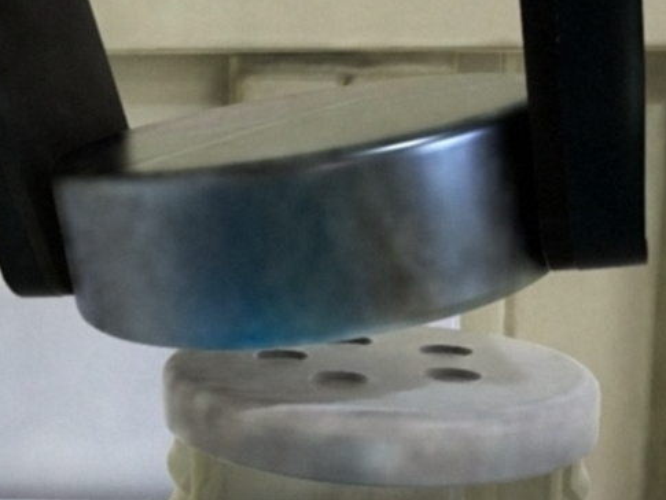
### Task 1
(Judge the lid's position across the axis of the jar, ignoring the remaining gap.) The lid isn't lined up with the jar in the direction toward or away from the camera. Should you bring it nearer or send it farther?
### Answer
Nearer
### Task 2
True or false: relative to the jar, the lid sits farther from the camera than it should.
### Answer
True
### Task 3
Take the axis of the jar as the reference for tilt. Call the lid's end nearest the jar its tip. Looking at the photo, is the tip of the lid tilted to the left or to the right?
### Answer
To the right.
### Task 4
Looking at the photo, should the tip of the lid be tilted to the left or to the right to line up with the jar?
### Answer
To the left.
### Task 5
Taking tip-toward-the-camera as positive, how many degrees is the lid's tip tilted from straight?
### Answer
-8 degrees
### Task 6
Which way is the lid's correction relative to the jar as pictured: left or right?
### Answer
Right
